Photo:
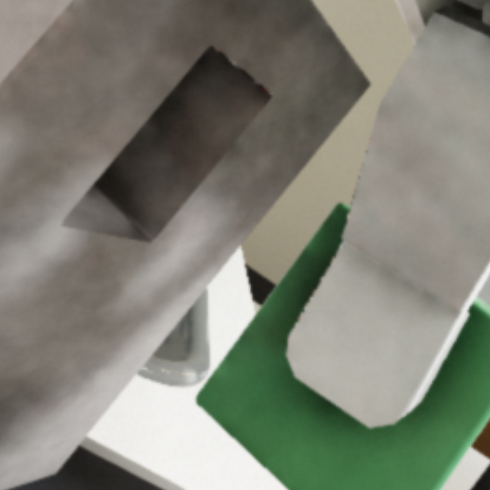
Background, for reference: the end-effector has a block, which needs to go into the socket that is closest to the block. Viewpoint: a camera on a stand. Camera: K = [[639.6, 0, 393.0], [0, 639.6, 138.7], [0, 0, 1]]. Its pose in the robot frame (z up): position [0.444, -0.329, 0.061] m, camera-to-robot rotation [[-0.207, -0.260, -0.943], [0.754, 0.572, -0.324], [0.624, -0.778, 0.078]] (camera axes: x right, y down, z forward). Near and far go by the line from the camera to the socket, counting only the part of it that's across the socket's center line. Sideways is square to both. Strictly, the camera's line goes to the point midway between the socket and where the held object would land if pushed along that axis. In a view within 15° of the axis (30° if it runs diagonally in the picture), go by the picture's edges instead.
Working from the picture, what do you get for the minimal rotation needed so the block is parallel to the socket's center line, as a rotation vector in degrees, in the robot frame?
[-3, 0, -2]
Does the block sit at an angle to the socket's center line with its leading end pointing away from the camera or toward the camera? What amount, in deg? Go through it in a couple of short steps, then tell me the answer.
If it were straight, the block would be seen about 73° from end-on
It's seen about 75° from end-on
Its back end leans 75 - 73 = 2° away from the camera, so its leading end points toward the camera
So: Toward, 2°
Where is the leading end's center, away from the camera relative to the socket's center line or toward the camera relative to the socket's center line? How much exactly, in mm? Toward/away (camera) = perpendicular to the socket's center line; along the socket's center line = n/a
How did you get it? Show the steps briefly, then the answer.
Leading end at [292, 298], socket at [179, 152]
Gap along the axis ≈ 33.2 mm
Pushed straight in, it lands at [170, 184]
Its miss has a component of 16.8 px away from the camera
Scale that way ≈ 2.86 px/mm
Offset = 16.8 / 2.86 = 5.9 mm
So: Away, 5.9 mm
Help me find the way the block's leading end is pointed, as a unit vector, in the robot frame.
[0.04, -1.00, -0.05]
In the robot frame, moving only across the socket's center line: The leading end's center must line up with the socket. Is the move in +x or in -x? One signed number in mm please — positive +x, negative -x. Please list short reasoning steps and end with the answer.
Move down in the image ≈ -5.3 mm, along [0.19, 0.00, -0.98]
Move away from the camera ≈ -5.9 mm, along [-0.98, 0.00, -0.19]
x: -5.3 × 0.19 + -5.9 × -0.98 = 4.8 mm
So: 4.8
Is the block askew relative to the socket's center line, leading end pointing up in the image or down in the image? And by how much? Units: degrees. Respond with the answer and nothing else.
Down, 3°
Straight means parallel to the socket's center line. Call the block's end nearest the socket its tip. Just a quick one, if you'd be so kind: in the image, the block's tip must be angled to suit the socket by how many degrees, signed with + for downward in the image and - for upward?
-3°
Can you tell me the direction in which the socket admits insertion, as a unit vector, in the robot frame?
[0.00, -1.00, 0.00]
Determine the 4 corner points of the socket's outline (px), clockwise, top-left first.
[211, 43], [273, 95], [151, 243], [58, 225]
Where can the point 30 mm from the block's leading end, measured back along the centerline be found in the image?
[431, 412]
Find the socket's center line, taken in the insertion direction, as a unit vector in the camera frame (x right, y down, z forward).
[-0.75, -0.57, 0.32]
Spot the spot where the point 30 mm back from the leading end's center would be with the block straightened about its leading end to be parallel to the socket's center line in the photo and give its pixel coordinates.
[425, 421]
